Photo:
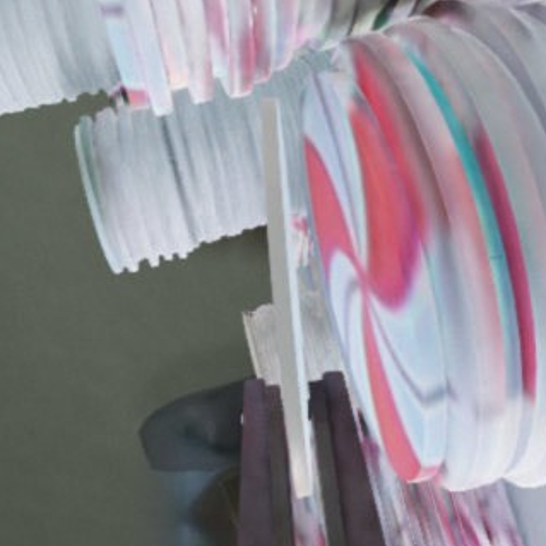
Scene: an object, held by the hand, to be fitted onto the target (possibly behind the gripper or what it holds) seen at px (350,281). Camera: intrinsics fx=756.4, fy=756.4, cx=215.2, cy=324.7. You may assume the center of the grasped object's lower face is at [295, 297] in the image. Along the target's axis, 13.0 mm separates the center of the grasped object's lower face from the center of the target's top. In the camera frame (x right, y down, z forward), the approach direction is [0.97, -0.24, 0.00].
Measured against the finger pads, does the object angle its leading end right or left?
right
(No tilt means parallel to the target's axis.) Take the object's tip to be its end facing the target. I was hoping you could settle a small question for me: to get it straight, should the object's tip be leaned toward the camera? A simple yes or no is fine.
No
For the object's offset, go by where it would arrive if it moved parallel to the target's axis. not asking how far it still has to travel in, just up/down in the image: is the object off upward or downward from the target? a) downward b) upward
a
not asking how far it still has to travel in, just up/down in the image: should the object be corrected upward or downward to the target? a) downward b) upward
b
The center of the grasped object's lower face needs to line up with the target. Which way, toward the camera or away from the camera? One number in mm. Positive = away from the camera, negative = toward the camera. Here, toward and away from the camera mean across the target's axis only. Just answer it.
-7.7
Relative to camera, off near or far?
Far
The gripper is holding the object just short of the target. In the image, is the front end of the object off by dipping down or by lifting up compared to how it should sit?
down
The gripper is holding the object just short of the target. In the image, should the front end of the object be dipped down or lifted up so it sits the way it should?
up
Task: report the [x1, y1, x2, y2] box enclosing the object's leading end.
[276, 99, 312, 494]
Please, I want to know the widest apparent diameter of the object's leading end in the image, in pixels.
396 px
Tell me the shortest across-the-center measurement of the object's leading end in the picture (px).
10 px
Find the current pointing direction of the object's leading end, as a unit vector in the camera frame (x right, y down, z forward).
[0.99, -0.09, -0.13]
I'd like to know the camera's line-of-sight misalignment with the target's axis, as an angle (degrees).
79 degrees
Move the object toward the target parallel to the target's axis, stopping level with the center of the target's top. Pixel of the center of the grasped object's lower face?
[345, 285]
